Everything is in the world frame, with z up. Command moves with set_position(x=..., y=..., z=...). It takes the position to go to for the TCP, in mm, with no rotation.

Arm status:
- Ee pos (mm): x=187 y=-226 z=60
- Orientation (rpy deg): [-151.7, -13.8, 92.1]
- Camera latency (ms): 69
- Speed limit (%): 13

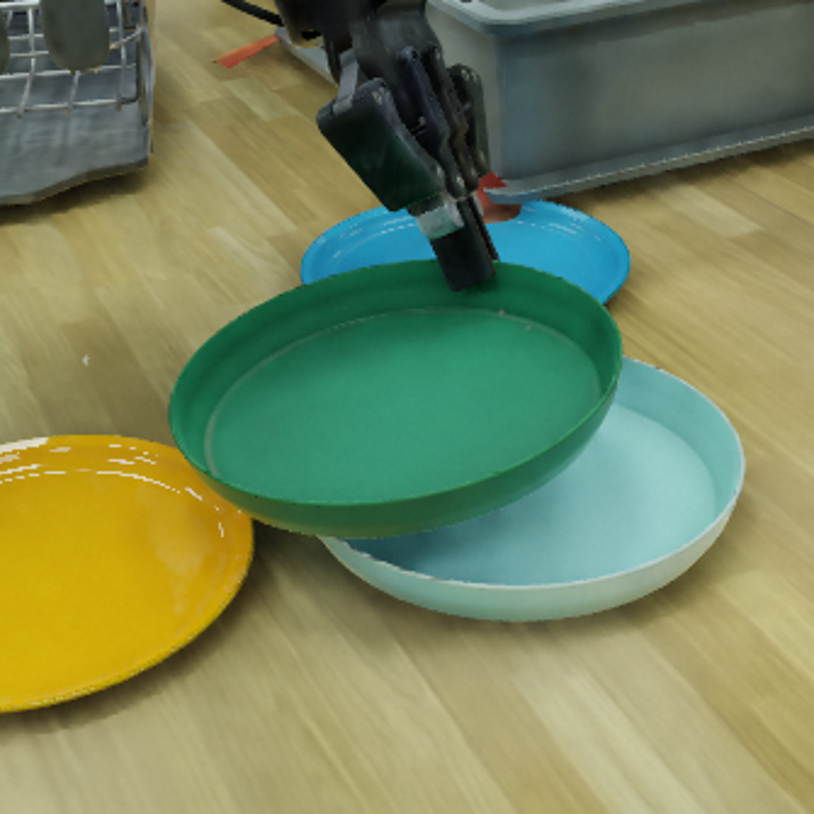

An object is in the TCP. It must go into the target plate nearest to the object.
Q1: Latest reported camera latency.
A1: 69 ms
